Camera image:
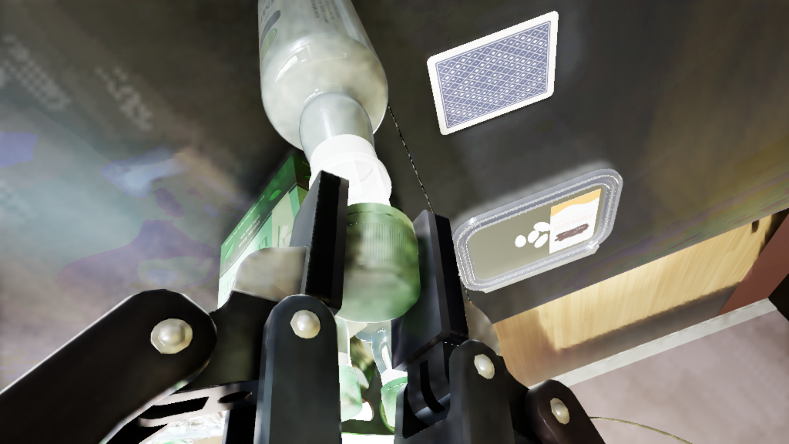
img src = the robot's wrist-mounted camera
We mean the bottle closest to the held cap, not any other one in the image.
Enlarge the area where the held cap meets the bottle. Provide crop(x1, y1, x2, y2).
crop(280, 200, 440, 360)
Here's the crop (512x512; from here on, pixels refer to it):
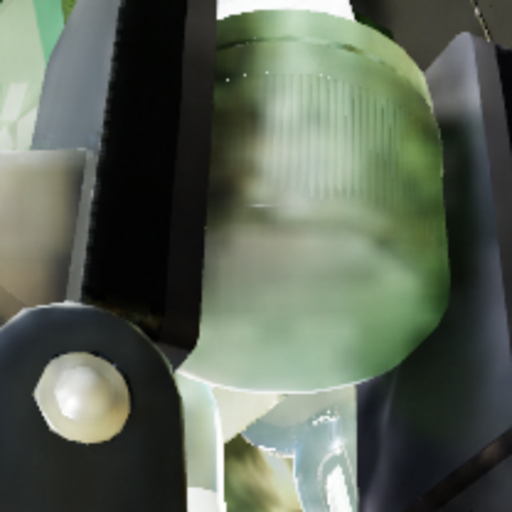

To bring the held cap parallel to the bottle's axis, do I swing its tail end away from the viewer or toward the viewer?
away

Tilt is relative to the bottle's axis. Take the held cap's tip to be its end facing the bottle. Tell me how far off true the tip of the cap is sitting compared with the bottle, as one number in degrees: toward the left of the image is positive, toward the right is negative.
-12°

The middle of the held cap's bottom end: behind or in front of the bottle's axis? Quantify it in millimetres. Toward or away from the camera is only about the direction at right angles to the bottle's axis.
2 mm behind

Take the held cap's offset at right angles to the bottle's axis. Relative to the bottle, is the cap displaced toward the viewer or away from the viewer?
Away from the viewer

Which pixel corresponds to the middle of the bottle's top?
(250, 60)

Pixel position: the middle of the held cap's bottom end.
(285, 114)

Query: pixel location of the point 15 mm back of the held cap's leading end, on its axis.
(283, 257)

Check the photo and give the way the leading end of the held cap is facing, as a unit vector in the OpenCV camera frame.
[-0.03, -0.71, 0.70]

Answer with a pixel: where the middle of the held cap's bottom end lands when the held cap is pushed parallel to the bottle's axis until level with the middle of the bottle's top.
(274, 71)

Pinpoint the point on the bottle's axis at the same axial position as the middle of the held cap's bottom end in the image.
(261, 103)

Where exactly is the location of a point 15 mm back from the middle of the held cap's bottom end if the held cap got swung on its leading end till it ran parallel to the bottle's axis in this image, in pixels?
(324, 256)
